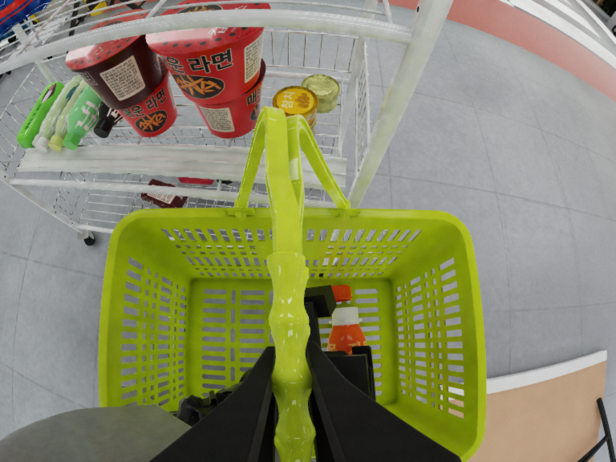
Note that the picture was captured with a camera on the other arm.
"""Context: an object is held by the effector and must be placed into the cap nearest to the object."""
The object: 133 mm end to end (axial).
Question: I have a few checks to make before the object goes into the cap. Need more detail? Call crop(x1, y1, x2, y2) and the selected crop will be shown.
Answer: crop(290, 280, 390, 380)
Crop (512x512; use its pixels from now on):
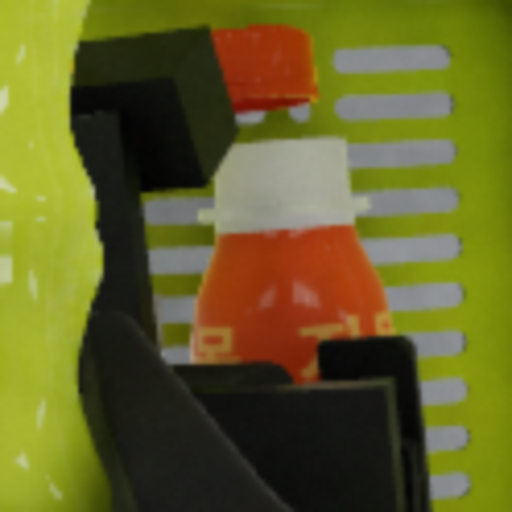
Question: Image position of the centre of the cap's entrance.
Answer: (242, 106)
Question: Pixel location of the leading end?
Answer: (278, 144)
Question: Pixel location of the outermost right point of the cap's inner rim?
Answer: (313, 99)
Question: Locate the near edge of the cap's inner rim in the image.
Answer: (241, 99)
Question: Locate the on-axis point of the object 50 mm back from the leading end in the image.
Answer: (292, 338)
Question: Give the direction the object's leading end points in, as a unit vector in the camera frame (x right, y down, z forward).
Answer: [-0.05, -0.94, 0.33]
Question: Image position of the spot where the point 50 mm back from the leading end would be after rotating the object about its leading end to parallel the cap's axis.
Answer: (295, 338)
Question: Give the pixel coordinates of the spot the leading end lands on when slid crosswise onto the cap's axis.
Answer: (246, 148)
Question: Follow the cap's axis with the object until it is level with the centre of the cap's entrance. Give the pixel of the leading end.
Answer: (275, 103)
